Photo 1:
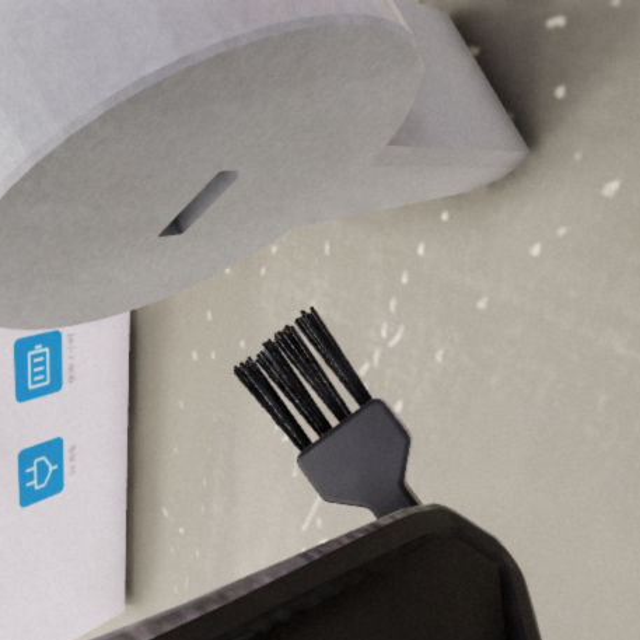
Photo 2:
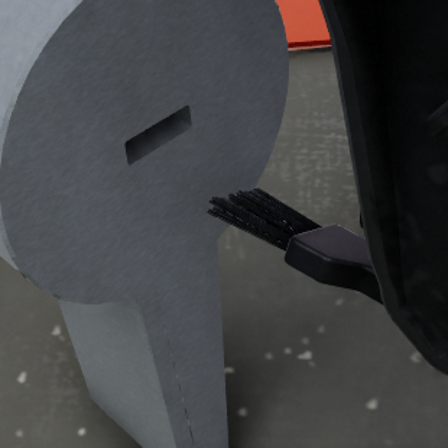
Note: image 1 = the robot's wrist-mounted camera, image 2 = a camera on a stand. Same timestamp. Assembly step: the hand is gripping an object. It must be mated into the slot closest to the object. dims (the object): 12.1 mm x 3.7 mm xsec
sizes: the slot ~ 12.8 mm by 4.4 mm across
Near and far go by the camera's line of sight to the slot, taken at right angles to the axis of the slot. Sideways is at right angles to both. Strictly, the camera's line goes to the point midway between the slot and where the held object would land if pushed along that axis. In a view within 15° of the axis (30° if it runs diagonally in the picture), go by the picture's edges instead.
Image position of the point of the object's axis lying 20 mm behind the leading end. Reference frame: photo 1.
(375, 477)
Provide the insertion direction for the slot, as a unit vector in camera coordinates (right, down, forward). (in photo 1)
[-0.47, -0.88, 0.11]
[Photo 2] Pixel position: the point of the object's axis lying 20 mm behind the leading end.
(356, 267)
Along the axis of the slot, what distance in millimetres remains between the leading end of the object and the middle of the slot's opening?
16.6 mm
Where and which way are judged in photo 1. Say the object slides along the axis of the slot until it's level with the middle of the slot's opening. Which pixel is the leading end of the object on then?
(203, 212)
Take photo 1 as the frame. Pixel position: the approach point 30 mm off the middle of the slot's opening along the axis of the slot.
(325, 437)
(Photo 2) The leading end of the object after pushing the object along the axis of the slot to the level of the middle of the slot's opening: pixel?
(151, 150)
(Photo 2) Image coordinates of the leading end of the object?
(230, 197)
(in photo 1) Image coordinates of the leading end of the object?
(270, 335)
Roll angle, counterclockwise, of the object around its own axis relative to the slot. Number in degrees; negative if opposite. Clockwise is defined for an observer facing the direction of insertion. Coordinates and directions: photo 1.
-28
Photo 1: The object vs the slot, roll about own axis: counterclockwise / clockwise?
Clockwise
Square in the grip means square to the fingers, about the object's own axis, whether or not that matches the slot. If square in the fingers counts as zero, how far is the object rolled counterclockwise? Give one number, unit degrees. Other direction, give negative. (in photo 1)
-25
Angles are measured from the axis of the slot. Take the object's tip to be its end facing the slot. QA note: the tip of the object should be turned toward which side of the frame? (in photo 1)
Right
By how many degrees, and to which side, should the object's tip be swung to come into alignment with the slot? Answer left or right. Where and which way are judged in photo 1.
8 degrees, right
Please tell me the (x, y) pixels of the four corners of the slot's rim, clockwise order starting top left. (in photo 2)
(124, 142), (189, 103), (192, 127), (128, 166)
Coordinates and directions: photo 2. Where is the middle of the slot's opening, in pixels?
(159, 134)
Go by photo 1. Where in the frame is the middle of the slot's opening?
(199, 204)
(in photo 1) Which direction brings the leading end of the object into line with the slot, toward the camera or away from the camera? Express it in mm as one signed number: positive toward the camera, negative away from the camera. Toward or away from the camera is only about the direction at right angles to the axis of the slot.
2.7
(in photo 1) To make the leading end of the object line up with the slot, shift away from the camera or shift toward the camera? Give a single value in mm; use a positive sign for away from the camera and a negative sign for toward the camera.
-2.7
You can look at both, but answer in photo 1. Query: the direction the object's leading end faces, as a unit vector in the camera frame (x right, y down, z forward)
[-0.58, -0.80, 0.12]
